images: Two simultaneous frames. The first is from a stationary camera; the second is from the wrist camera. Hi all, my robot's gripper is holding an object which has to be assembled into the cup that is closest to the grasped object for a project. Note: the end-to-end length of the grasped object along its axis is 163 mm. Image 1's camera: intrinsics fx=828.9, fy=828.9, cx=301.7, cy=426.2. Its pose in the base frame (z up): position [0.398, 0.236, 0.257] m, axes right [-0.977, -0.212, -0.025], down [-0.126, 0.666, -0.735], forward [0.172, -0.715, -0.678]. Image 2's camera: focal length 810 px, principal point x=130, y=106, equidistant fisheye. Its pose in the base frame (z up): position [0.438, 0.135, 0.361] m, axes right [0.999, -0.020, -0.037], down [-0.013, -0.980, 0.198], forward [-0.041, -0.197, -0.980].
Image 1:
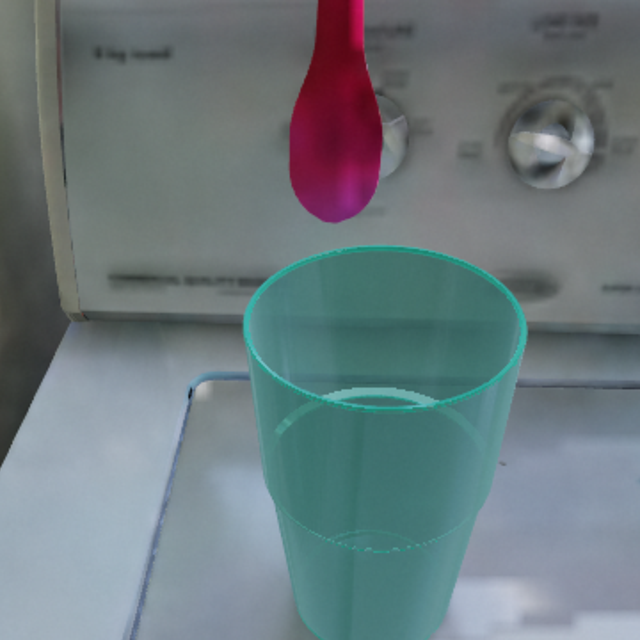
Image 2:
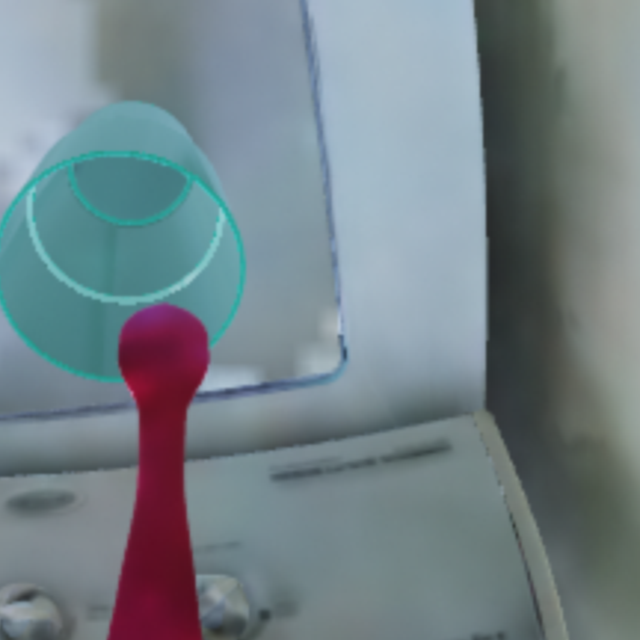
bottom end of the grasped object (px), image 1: x=330, y=222
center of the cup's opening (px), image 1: x=383, y=317
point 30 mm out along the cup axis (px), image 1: x=387, y=229
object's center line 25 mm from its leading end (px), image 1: x=334, y=131
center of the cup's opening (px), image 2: x=118, y=273
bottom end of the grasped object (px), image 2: x=165, y=306
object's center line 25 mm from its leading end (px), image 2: x=163, y=355
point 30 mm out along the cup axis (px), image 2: x=113, y=312
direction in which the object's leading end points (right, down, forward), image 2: [0.05, -0.32, 0.95]
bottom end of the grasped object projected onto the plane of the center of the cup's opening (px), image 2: x=165, y=264
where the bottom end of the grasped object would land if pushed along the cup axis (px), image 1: x=330, y=318
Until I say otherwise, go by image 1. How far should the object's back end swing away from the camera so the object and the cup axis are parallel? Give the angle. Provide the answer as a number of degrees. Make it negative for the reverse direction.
-7
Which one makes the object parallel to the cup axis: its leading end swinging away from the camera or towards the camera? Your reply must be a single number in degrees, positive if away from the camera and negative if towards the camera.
7
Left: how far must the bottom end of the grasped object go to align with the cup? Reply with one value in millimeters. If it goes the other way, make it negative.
-16.1
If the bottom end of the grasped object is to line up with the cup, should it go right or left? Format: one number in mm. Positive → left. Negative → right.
-16.1
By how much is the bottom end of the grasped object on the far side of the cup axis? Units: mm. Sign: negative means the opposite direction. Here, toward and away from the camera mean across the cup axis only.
-1.0
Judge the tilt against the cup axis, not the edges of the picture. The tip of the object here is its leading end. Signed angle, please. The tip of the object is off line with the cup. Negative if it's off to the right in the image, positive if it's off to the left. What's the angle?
2°
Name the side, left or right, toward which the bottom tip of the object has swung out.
left
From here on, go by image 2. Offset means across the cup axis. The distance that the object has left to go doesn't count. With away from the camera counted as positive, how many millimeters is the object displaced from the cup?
-4.6 mm
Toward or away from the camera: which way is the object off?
Toward the camera
